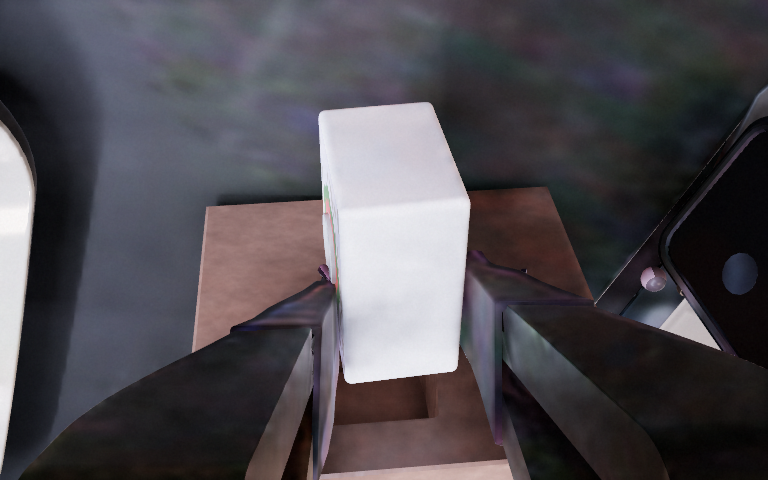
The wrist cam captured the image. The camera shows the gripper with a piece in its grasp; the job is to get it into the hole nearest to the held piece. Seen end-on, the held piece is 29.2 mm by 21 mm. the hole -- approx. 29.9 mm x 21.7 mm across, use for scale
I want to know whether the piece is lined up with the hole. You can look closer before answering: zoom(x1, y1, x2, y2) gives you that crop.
zoom(260, 50, 690, 480)
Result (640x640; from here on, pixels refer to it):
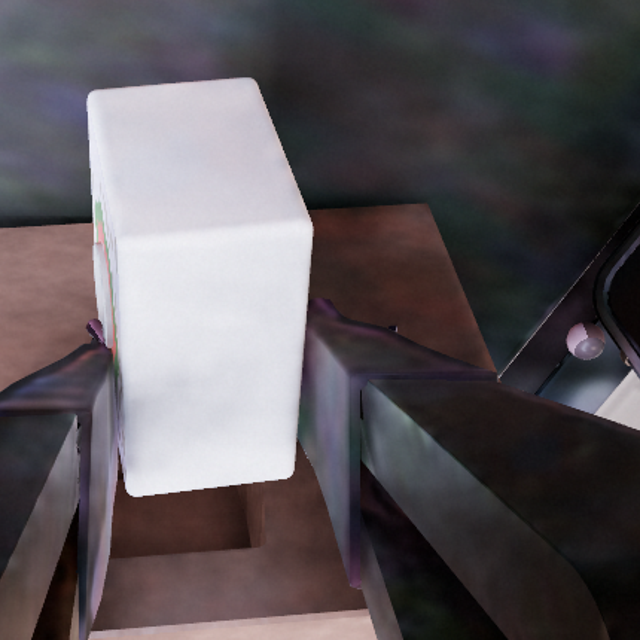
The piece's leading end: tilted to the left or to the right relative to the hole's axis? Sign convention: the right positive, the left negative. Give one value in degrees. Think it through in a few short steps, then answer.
Leading end at (191,402)
30 mm back along its center line: (192,202)
If it were straight, that would be at (191,201)
The difference has a component of 1.1 px to the right
At about 9.32 px/mm, that's 1.1 / 9.32 = 0.1 mm
Its rear end leans asin(0.1 / 30) = 0° that way
Final answer: 0
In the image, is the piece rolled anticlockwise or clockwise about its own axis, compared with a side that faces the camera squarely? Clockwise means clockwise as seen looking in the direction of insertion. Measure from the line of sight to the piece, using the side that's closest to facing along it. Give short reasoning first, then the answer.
Across its leading end, its midline runs from (111,411) to (269,393)
Square to the camera, that would run from (111,401) to (270,402)
So it's rolled about 10° anticlockwise
Final answer: anticlockwise
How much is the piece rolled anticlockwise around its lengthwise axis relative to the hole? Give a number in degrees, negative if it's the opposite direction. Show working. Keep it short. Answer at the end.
Across its leading end, its midline runs from (111,411) to (269,393)
Matched to the hole, that would run from (111,407) to (270,396)
So it's rolled about 4° anticlockwise
Final answer: 4
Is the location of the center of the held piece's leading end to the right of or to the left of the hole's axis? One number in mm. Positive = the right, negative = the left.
2.5
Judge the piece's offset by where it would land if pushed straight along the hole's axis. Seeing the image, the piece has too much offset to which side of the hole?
The right
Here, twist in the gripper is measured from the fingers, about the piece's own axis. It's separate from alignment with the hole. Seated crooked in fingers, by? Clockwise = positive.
-6°
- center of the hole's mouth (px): (171,460)
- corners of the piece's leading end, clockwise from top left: (98,332), (245,316), (295,481), (127,502)
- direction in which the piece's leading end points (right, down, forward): [0.00, 0.77, 0.63]
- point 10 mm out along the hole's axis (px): (170,403)
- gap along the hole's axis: 10.0 mm
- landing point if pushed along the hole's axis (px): (191,459)
